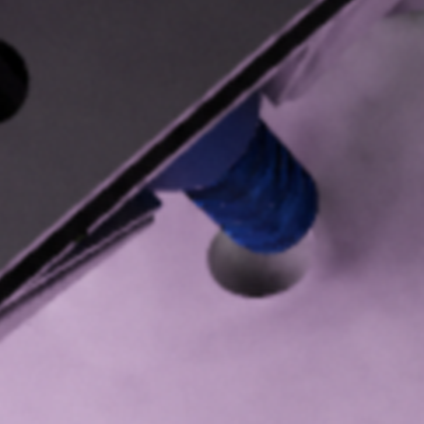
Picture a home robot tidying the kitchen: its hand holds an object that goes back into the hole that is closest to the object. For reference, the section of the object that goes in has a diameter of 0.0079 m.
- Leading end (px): (270, 206)
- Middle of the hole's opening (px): (260, 251)
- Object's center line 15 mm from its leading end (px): (204, 137)
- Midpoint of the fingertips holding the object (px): (157, 96)
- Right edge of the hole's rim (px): (312, 237)
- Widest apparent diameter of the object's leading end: 102 px
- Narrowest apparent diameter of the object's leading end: 90 px
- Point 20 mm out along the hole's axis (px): (218, 97)
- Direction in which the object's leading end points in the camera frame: [0.38, 0.33, 0.86]
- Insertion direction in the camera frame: [0.21, 0.59, 0.78]
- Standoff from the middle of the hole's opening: 9 mm
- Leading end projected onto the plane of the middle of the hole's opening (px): (287, 270)
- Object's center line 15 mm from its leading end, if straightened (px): (238, 84)
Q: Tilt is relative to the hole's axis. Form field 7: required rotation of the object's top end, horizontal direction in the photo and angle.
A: Right, 13°
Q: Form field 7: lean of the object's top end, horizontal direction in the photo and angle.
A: Left, 13°
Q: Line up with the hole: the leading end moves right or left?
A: Left
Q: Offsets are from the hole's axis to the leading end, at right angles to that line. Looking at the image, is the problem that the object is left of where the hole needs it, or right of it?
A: It's right of it.
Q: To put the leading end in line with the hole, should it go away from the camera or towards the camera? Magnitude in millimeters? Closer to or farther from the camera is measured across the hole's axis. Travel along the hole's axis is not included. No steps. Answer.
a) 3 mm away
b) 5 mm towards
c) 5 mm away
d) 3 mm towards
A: a
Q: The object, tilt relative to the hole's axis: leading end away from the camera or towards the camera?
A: Away
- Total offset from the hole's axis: 3 mm
